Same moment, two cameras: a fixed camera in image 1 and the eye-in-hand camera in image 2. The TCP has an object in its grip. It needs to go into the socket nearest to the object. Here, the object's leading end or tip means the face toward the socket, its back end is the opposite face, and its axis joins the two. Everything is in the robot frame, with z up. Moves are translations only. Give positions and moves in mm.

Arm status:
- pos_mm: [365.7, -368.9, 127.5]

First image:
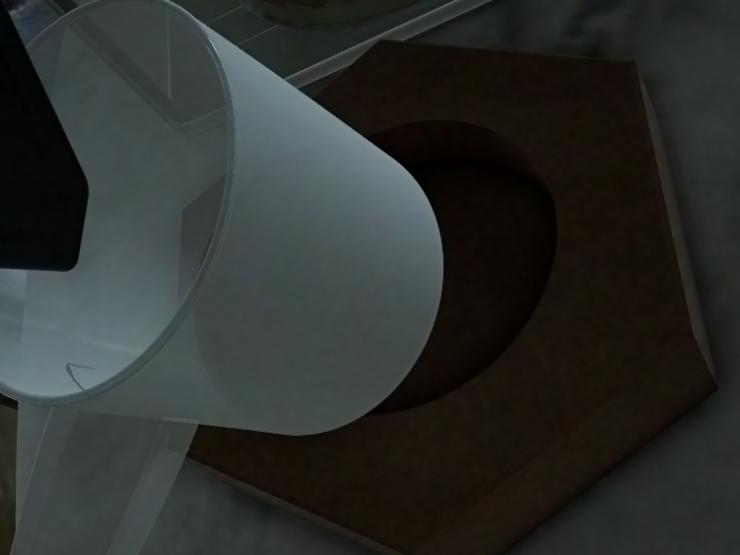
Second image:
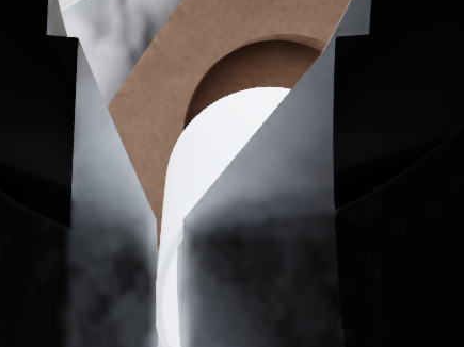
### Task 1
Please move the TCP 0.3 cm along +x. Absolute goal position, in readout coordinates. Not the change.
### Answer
[368.7, -368.9, 127.5]
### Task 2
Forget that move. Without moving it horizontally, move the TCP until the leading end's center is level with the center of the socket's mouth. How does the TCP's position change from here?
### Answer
[0.0, 0.0, -6.2]
